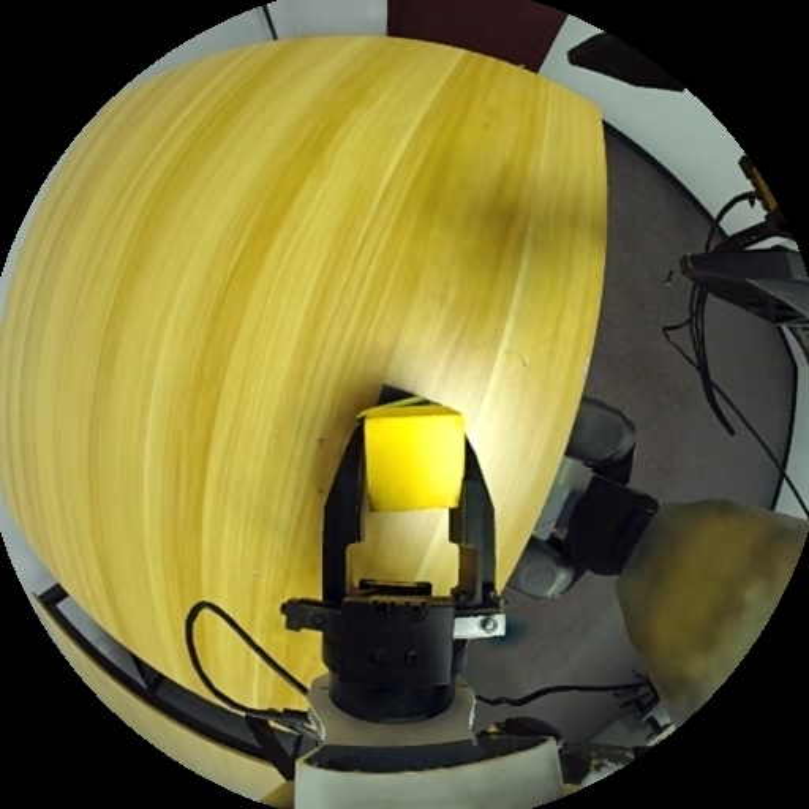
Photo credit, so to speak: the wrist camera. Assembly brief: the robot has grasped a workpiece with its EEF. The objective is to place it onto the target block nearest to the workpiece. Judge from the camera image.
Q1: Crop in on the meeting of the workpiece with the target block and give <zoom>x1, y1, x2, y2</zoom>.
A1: <zoom>340, 380, 520, 560</zoom>
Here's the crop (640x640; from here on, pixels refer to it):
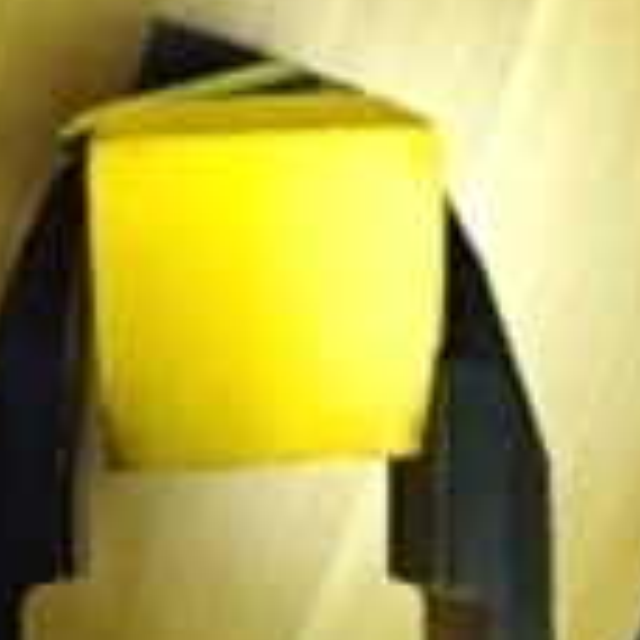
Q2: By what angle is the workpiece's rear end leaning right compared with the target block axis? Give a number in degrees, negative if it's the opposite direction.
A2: 0
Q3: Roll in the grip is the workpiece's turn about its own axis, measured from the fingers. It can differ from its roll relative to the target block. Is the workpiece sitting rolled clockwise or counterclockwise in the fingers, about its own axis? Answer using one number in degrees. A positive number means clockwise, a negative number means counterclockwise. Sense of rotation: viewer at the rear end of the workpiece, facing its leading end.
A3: -6
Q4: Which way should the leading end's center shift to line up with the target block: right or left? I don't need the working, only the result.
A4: Left
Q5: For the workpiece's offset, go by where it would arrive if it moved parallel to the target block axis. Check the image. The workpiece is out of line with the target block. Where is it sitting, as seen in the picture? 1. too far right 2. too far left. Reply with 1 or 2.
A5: 1
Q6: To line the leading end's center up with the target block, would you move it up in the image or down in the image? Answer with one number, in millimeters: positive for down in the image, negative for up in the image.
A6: 0.6
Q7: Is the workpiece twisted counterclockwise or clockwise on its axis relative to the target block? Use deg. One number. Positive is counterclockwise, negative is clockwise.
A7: -13
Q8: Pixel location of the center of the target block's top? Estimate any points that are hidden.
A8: (220, 233)
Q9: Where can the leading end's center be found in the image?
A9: (249, 230)
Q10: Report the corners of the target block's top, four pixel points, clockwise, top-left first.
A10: (51, 138), (317, 66), (382, 322), (126, 391)
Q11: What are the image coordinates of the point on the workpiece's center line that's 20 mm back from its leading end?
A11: (258, 262)
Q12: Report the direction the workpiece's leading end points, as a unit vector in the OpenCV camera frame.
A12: [-0.04, -0.07, 1.00]
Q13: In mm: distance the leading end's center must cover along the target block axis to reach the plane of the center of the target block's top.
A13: Hard to tell from nearly end-on: about 0 to 12 mm. A side view would settle it.
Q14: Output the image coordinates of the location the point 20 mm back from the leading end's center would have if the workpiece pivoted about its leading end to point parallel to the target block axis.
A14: (259, 260)
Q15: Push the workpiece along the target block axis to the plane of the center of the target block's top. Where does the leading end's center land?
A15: (249, 229)
